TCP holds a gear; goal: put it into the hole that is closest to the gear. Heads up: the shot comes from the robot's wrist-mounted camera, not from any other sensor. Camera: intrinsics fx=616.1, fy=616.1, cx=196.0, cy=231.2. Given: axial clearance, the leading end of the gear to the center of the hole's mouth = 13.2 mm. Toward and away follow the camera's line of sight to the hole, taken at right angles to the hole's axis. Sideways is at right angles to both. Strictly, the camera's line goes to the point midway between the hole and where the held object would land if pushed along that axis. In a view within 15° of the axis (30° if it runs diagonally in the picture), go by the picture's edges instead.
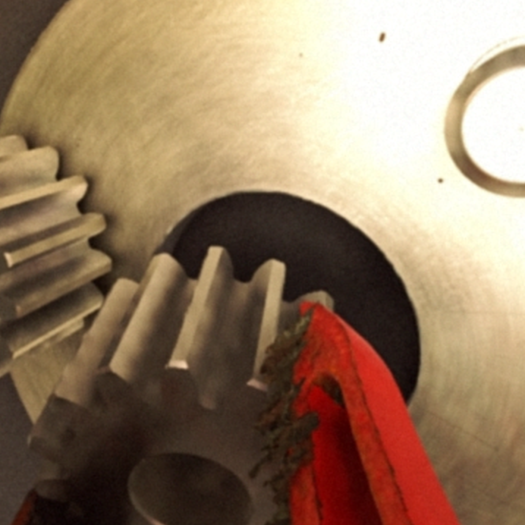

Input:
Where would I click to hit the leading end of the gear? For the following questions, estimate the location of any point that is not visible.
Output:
[222, 362]
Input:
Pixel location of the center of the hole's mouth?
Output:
[267, 334]
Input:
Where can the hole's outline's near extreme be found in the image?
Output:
[365, 236]
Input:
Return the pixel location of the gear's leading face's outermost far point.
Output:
[155, 432]
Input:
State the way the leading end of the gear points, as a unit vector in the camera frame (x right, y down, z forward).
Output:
[0.20, -0.48, 0.86]
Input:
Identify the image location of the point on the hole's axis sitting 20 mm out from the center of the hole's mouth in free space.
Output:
[215, 389]
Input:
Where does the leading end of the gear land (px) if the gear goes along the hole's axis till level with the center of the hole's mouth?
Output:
[256, 329]
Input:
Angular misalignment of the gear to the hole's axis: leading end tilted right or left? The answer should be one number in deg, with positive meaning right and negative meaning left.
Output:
-20
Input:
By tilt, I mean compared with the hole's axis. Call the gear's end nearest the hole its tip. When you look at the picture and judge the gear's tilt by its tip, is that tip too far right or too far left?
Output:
The tip is too far left.
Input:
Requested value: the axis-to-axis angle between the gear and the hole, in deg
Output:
20°
